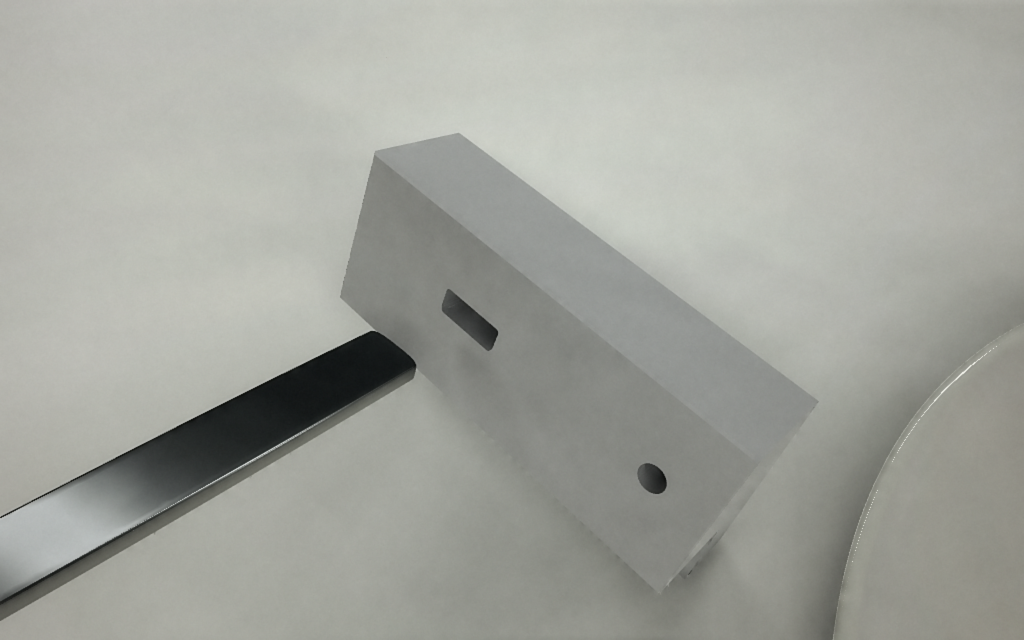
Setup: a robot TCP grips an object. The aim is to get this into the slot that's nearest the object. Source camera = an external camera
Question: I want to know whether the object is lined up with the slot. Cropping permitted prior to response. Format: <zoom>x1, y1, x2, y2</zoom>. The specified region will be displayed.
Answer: <zoom>120, 140, 530, 550</zoom>
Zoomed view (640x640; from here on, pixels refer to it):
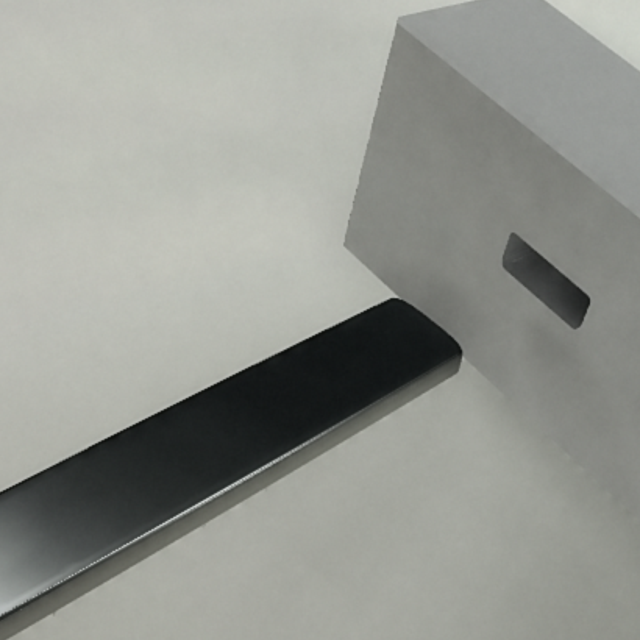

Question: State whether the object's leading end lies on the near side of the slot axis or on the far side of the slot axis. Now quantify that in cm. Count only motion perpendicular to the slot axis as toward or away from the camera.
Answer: 0.26 cm to the far side

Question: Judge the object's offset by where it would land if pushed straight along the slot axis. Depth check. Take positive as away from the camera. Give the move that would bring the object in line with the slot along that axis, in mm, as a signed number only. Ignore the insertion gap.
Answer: -2.6
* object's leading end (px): (430, 331)
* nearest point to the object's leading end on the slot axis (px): (444, 327)
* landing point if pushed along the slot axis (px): (530, 285)
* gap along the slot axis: 1.58 cm

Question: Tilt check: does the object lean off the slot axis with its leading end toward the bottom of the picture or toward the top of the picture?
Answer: up

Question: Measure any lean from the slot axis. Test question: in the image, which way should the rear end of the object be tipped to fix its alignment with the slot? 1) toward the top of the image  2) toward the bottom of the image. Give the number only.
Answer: 1
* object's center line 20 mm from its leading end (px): (283, 413)
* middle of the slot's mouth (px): (544, 281)
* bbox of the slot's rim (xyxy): [499, 230, 592, 333]
